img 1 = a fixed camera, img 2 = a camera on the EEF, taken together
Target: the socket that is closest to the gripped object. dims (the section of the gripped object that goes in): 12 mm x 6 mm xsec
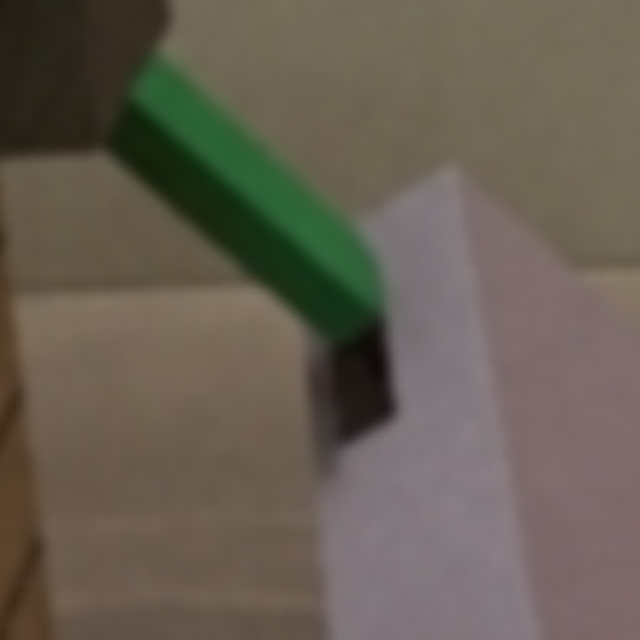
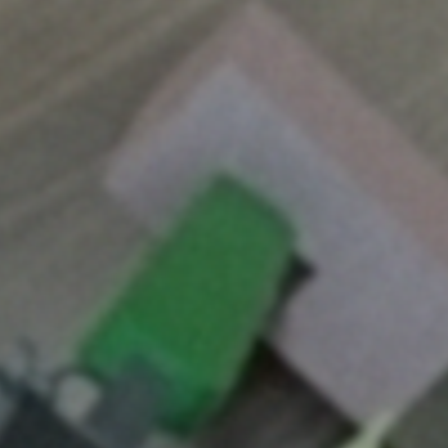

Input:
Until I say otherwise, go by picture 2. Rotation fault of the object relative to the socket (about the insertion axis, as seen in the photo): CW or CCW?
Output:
CCW

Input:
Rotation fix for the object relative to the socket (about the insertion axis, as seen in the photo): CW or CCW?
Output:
CW

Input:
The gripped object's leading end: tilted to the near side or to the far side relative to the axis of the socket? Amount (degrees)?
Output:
3° to the far side

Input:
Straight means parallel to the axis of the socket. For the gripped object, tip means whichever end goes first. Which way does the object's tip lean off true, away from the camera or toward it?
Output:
Away

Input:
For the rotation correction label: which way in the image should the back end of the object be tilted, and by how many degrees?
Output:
Right, 4°

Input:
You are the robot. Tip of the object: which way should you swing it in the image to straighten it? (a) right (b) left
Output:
b

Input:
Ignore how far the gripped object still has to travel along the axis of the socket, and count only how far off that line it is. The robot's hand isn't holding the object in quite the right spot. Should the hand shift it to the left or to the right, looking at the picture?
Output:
It should shift it to the right.

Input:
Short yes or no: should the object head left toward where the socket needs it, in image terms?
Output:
No

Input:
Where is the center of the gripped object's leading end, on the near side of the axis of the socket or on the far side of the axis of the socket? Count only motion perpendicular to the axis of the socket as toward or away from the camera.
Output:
Near side

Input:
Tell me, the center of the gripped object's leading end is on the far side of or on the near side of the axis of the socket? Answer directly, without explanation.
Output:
Near side

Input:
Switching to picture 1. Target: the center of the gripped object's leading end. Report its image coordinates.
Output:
(361, 302)

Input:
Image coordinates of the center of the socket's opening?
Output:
(361, 376)

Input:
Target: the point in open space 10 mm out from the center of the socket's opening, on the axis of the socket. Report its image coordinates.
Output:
(298, 329)

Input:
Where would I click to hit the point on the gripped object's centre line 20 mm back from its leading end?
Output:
(233, 189)

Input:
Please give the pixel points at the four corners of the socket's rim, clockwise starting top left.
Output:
(327, 339), (383, 305), (398, 416), (338, 451)

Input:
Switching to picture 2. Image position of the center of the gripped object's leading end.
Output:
(246, 215)

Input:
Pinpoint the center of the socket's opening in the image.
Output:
(257, 255)

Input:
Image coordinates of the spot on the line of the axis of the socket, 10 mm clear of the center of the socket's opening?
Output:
(251, 281)

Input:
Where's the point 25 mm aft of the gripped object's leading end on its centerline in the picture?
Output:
(213, 269)

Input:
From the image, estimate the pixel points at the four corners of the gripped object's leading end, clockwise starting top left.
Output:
(228, 169), (296, 222), (264, 261), (196, 208)

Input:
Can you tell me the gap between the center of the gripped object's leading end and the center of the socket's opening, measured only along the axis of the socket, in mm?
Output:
3.7

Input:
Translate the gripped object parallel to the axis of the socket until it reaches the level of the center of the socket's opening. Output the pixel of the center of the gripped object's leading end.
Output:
(248, 207)

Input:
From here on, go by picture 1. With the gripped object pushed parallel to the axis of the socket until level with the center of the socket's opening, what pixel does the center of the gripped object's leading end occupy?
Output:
(384, 319)

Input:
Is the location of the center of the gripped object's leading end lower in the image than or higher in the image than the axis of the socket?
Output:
Higher

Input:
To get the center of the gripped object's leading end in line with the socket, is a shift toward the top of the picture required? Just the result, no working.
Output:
No

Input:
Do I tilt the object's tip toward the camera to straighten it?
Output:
No.

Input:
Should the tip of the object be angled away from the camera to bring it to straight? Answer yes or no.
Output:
yes
